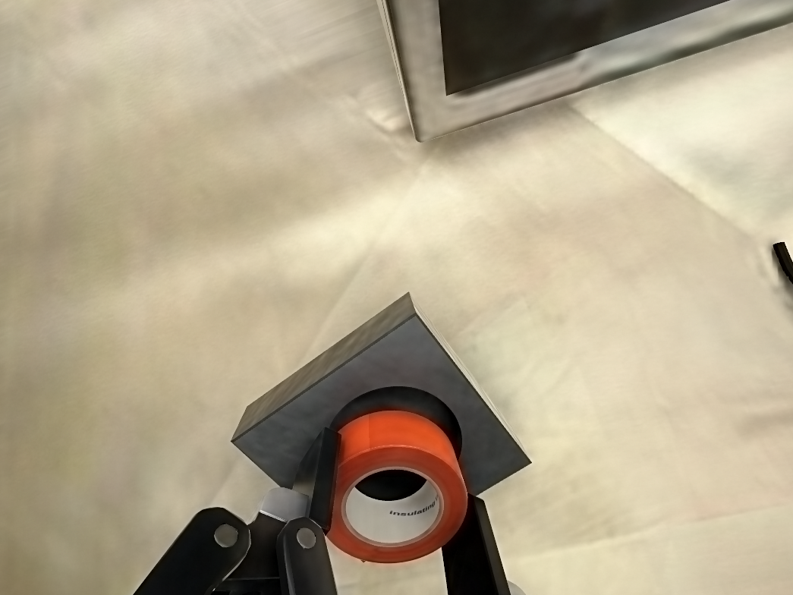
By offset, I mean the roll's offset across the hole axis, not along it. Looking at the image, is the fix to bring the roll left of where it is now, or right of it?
The fix is to bring it right.
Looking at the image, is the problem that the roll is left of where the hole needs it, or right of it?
It's left of it.
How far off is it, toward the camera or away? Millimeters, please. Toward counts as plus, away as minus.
-7 mm
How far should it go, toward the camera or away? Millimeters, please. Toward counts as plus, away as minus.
+7 mm
